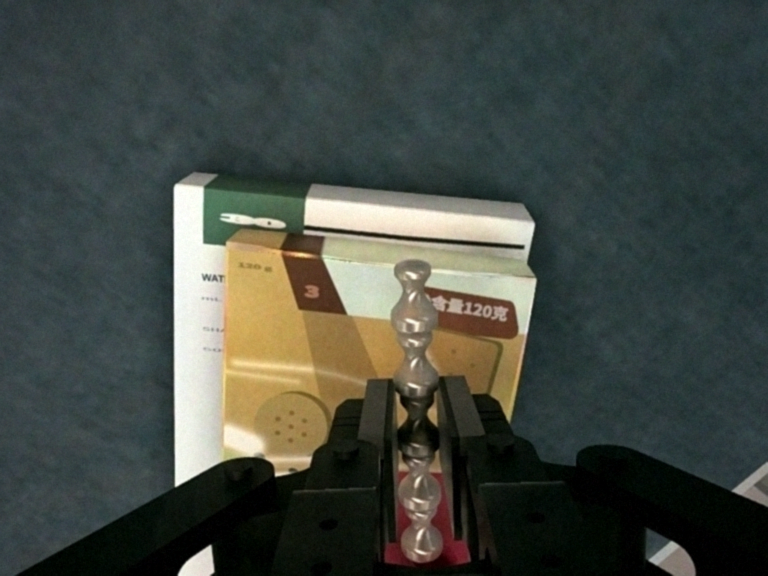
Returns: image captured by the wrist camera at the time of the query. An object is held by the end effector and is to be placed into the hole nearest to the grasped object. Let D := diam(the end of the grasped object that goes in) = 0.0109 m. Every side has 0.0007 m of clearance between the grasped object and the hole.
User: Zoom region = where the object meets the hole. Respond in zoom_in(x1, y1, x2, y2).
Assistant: zoom_in(340, 396, 520, 576)
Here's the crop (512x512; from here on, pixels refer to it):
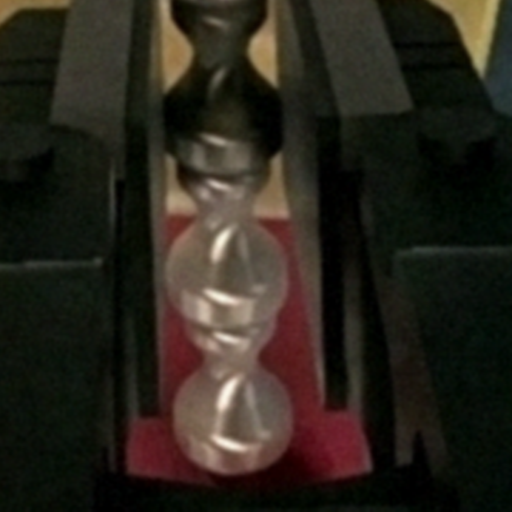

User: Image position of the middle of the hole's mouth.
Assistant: (268, 461)

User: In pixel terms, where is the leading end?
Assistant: (233, 437)

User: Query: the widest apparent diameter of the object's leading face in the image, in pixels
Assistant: 117

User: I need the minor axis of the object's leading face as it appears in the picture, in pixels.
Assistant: 84

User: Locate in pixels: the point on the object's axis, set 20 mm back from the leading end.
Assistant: (227, 257)

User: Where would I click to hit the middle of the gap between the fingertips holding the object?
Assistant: (222, 85)

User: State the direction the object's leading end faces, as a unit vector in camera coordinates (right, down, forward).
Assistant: [0.05, 0.94, 0.33]

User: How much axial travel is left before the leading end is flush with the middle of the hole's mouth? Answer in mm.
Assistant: 2.3 mm

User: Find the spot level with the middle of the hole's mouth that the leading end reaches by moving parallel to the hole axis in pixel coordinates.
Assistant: (230, 456)

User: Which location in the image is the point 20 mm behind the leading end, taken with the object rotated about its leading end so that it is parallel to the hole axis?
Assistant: (259, 259)

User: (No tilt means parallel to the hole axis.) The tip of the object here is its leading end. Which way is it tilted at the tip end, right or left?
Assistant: right

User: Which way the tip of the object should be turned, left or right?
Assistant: It should be turned to the left.
